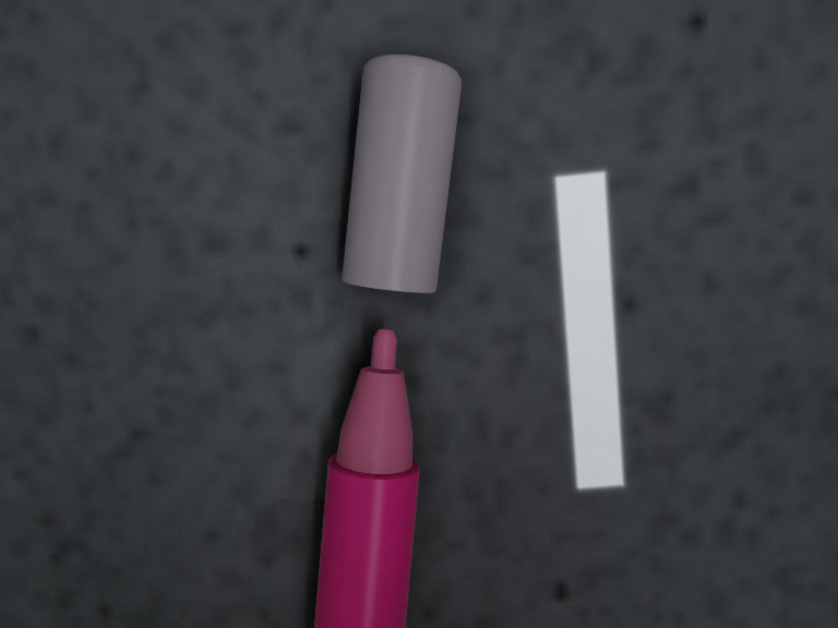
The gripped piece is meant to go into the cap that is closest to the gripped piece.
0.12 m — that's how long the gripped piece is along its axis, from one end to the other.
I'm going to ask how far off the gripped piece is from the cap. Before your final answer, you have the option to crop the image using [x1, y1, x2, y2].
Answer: [270, 230, 520, 480]
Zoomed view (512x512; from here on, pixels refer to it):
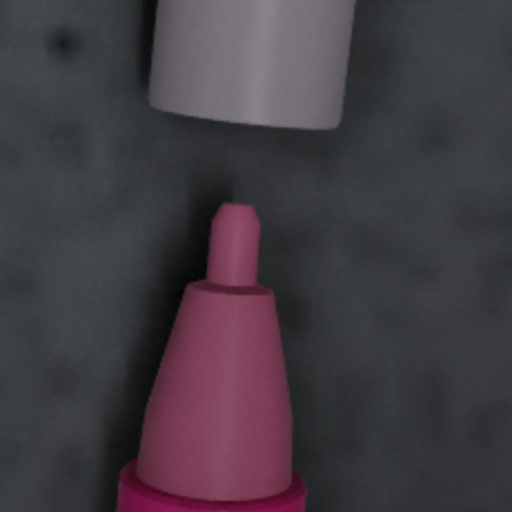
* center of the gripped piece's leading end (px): [237, 204]
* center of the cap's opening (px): [244, 115]
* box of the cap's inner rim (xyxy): [158, 103, 328, 127]
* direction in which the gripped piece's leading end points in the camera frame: [0.09, -1.00, -0.03]
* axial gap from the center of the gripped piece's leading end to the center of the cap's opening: 7.2 mm
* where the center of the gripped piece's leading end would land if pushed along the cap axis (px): [247, 117]
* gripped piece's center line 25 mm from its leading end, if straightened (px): [205, 492]
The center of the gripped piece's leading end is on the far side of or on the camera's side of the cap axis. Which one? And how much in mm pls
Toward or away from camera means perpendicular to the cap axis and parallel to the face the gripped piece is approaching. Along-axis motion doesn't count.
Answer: Unclear from this view: probably between 10.0 mm to the camera's side and 1.0 mm to the far side. A closer look or another angle would help.
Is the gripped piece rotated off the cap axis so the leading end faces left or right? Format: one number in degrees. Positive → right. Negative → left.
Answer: -1
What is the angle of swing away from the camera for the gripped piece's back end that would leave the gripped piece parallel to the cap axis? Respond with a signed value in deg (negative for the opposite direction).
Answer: 5
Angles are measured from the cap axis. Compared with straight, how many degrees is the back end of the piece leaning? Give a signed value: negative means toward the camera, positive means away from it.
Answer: -5°
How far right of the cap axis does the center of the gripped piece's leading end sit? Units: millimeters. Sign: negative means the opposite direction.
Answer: 0.3
